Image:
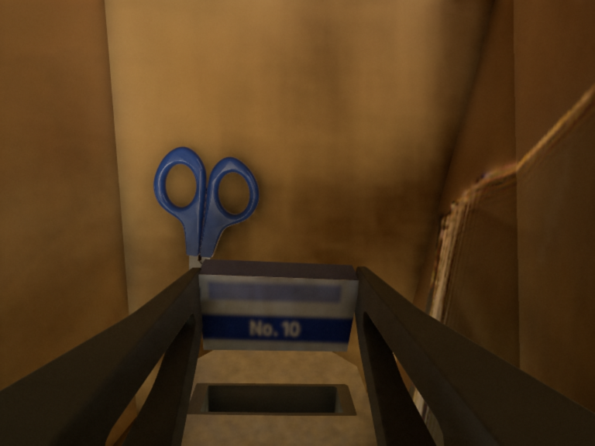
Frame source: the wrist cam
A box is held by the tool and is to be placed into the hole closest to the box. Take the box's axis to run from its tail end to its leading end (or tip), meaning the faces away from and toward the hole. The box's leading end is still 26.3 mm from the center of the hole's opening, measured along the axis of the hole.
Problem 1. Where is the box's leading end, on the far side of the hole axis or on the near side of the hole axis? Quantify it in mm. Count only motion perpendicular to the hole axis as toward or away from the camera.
near side, 3.2 mm
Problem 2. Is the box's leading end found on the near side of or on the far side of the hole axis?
near side
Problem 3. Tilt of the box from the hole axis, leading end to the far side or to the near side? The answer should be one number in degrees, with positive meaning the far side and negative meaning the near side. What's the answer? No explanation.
4
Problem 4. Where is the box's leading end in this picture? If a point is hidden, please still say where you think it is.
[276, 340]
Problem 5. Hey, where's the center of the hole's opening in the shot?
[272, 398]
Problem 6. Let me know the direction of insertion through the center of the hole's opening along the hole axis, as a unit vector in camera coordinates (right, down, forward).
[-0.05, 0.98, 0.20]
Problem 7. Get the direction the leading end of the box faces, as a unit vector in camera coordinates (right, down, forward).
[-0.06, 0.96, 0.27]
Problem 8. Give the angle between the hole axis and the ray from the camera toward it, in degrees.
51°
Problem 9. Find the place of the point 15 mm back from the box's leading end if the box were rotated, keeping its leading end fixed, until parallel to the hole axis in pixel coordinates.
[278, 300]
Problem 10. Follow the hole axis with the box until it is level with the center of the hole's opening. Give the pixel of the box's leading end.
[273, 404]
